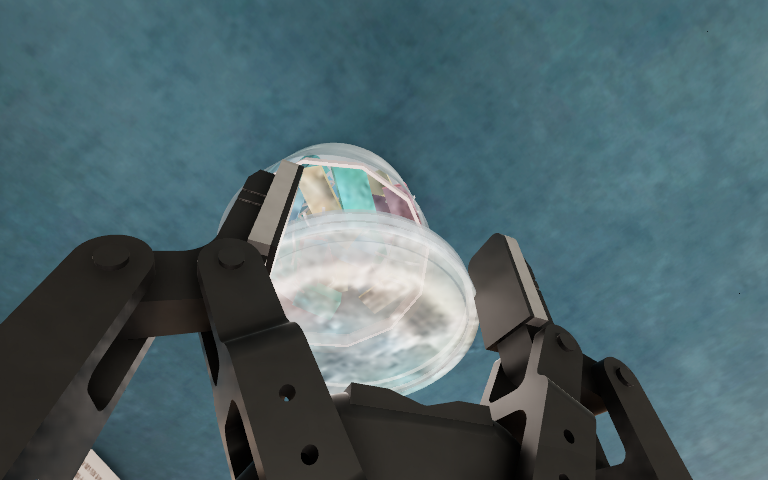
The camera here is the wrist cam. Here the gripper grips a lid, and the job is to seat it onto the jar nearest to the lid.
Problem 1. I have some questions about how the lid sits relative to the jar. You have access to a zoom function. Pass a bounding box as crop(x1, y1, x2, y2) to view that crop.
crop(120, 10, 590, 480)
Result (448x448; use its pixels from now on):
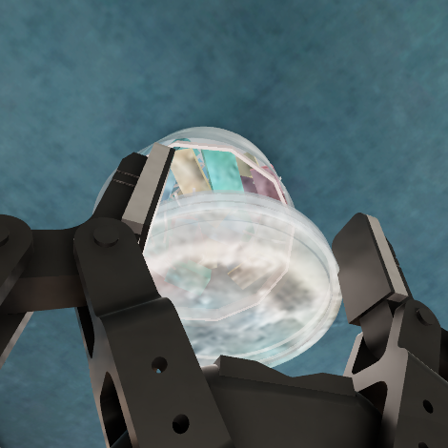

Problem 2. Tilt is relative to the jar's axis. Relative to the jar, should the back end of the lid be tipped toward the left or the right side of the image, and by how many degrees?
Toward the left side, 3 degrees

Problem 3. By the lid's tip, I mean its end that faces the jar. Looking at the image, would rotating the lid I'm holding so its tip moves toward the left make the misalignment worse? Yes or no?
Yes

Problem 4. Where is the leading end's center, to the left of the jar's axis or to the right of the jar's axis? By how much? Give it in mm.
14.0 mm right

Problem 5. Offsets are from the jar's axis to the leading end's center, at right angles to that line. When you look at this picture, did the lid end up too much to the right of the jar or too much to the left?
right

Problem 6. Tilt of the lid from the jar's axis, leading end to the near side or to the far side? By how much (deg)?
13 degrees to the near side

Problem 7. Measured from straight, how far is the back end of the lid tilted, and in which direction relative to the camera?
13°, away from the camera

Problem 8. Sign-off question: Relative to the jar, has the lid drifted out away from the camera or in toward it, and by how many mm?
Out away from the camera, 13.7 mm

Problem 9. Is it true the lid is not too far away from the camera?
No

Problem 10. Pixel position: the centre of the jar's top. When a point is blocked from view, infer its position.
(198, 242)

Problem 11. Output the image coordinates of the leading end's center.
(222, 289)

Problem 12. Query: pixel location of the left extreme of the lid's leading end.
(103, 281)

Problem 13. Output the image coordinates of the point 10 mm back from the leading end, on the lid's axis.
(222, 306)

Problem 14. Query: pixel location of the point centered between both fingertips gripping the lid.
(264, 198)

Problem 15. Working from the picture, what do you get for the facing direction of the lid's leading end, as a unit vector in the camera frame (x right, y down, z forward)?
[-0.08, -0.56, 0.82]

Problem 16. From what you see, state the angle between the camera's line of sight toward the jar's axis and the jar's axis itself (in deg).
26

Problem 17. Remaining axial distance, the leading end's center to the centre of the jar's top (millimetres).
16.4 mm

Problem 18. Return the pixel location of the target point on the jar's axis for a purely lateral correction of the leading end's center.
(194, 258)

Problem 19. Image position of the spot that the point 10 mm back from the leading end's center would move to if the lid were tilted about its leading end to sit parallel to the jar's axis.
(222, 302)

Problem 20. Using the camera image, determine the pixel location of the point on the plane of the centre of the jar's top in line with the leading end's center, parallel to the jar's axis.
(223, 270)
